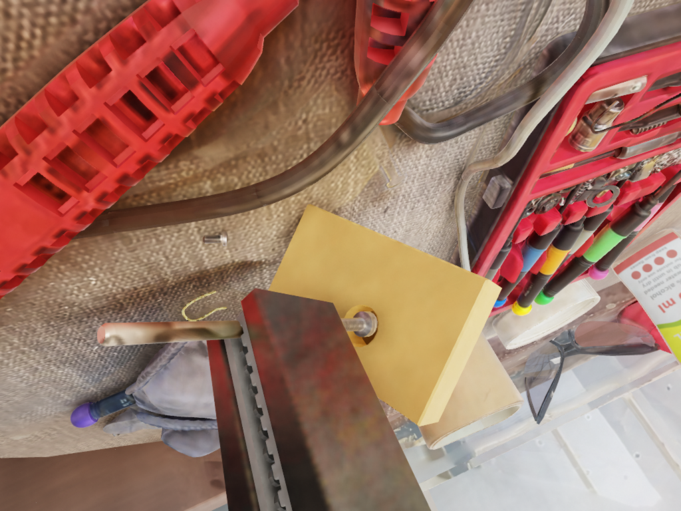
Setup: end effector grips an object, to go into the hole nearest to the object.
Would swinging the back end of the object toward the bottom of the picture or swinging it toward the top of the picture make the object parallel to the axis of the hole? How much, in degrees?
Up, 7°
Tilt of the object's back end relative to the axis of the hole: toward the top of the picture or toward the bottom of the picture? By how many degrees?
Down, 7°
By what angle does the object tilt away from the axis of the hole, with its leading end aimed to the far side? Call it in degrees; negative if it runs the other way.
-4
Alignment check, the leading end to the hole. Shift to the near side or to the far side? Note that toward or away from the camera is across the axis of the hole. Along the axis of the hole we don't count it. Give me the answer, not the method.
Far side
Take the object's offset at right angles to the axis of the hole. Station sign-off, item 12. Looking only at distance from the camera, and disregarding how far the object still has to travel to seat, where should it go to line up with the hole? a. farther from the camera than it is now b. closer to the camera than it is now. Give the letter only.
a
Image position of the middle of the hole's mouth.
(360, 325)
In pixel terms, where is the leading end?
(369, 323)
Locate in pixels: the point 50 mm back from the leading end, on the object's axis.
(225, 329)
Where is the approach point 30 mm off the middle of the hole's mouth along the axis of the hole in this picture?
(299, 314)
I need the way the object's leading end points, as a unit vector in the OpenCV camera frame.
[0.62, 0.10, 0.78]
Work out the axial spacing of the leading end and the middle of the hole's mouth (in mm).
6 mm
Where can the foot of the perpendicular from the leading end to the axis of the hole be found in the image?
(349, 323)
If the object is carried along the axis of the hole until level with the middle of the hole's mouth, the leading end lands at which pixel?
(379, 325)
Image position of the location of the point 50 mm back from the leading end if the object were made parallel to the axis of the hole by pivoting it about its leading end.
(244, 299)
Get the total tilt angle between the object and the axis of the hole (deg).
9°
